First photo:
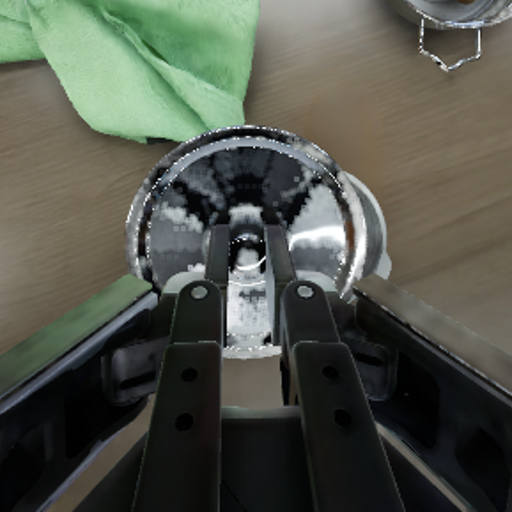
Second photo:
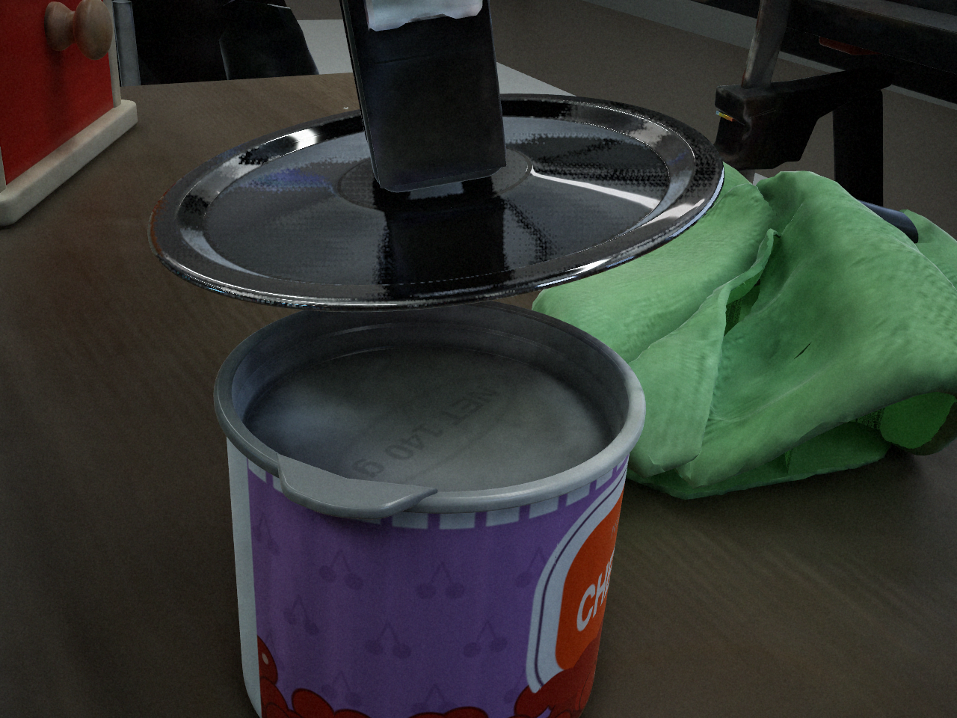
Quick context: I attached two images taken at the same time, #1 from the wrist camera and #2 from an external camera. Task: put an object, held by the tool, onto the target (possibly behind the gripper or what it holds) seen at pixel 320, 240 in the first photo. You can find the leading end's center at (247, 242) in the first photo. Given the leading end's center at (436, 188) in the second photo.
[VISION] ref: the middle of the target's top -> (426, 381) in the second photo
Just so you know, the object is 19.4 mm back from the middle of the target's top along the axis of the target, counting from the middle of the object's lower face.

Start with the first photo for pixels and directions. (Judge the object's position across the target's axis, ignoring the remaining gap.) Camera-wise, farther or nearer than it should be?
Nearer
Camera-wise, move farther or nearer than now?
Farther
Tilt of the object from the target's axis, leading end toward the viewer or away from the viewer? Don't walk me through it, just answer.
Toward
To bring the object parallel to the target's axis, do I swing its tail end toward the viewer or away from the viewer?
Toward
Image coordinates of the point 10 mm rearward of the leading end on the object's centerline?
(247, 255)
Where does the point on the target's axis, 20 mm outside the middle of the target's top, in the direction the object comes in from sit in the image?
(330, 257)
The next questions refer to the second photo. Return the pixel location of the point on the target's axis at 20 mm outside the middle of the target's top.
(431, 260)
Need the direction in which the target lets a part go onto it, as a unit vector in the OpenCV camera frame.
[-0.06, 0.89, 0.46]
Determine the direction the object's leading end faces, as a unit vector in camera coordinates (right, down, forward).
[0.09, 0.87, 0.49]
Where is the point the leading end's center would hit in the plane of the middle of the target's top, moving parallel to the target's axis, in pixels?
(431, 290)
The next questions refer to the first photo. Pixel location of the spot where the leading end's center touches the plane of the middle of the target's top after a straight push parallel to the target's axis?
(246, 228)
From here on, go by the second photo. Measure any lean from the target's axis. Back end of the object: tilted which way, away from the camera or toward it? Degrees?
Toward the camera, 2°
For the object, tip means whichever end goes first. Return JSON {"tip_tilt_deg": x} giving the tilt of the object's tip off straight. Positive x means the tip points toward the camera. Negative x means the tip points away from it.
{"tip_tilt_deg": -2}
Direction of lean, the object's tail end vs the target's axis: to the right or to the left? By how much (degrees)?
9° left
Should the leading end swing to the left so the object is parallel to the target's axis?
Yes
